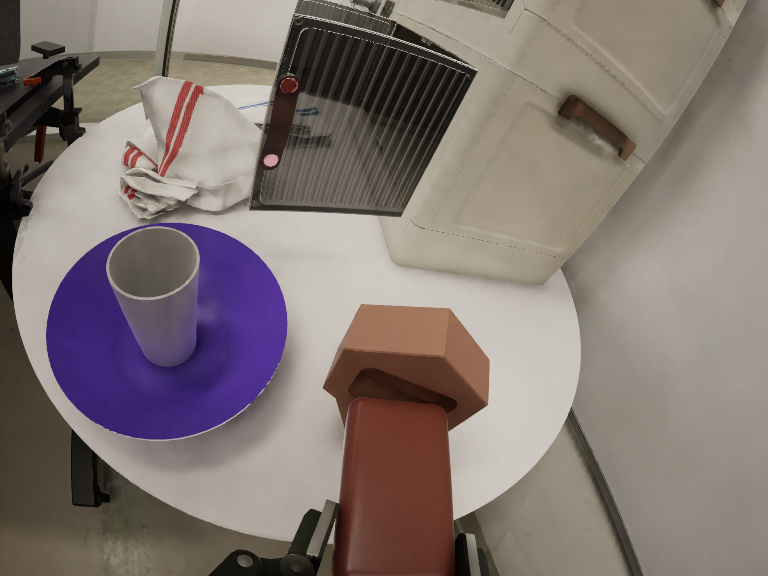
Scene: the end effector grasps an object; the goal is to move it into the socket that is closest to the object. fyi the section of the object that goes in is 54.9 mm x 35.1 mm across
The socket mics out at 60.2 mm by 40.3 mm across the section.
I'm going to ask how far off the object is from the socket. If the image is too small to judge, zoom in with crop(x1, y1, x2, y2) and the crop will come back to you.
crop(180, 206, 550, 576)
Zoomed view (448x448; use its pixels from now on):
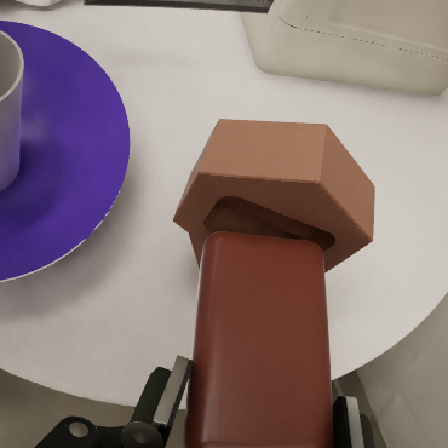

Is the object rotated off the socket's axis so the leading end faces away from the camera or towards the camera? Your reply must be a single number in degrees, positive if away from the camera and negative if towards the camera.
1.2

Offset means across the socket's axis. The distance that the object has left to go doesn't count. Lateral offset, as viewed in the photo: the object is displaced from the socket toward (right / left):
Left

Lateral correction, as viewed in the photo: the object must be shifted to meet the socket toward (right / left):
Right

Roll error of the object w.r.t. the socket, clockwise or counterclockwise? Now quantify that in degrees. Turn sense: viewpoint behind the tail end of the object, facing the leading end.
Counterclockwise, 12.0°

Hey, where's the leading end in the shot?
(260, 248)

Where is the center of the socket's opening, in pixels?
(268, 233)

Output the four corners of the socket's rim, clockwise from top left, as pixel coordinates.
(224, 190), (343, 237), (303, 266), (198, 227)

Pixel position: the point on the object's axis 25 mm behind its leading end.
(259, 295)

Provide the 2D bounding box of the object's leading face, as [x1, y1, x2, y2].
[207, 227, 317, 264]

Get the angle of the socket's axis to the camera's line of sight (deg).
60.3°

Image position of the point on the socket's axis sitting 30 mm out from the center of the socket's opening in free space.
(255, 289)

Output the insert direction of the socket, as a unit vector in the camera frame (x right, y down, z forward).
[0.22, -0.65, 0.73]

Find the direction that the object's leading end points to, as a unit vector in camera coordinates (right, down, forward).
[0.04, -0.66, 0.75]

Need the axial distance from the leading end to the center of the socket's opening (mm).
7.6 mm

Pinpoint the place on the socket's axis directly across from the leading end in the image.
(264, 247)

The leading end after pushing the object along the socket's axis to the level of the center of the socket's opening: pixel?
(263, 234)

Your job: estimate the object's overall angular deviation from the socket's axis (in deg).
10.4°

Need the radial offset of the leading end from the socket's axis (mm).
2.7 mm
